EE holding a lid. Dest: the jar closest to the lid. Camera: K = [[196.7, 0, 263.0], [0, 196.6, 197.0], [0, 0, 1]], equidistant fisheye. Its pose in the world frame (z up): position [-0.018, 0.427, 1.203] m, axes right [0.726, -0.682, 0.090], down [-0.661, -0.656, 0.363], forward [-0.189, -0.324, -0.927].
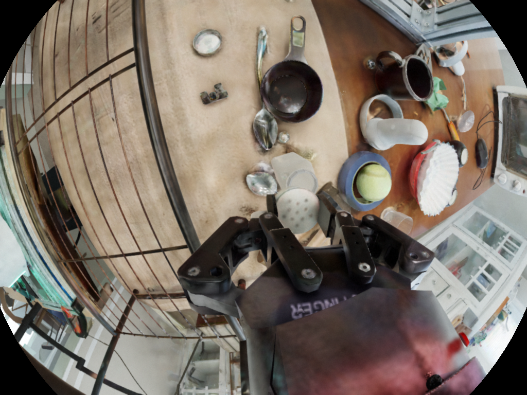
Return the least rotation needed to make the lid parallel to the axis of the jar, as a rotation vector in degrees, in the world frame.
[11, -6, 0]
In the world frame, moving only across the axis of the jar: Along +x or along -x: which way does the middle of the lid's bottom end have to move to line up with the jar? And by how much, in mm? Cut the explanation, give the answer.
19.4 mm +x
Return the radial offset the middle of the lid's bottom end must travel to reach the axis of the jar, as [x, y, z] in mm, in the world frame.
[19.4, -11.9, 0.0]
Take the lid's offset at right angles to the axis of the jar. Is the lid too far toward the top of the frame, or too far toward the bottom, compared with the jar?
Too far toward the bottom
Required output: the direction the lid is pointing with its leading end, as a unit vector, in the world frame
[-0.11, -0.19, -0.98]
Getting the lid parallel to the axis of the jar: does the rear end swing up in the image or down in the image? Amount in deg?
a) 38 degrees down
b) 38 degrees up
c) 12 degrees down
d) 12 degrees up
c
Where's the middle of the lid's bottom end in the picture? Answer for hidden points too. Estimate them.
(293, 207)
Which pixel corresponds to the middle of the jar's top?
(303, 186)
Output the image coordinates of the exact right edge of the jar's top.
(318, 186)
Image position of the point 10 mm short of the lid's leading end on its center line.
(296, 210)
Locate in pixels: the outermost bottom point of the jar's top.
(302, 200)
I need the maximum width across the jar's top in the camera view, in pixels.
31
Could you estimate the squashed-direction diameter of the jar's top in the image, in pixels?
28
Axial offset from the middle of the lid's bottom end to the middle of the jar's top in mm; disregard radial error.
Unclear at this size: roughly 26 to 49 mm. A closer look would help.
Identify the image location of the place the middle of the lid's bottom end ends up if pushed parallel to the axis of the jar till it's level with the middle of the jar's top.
(284, 190)
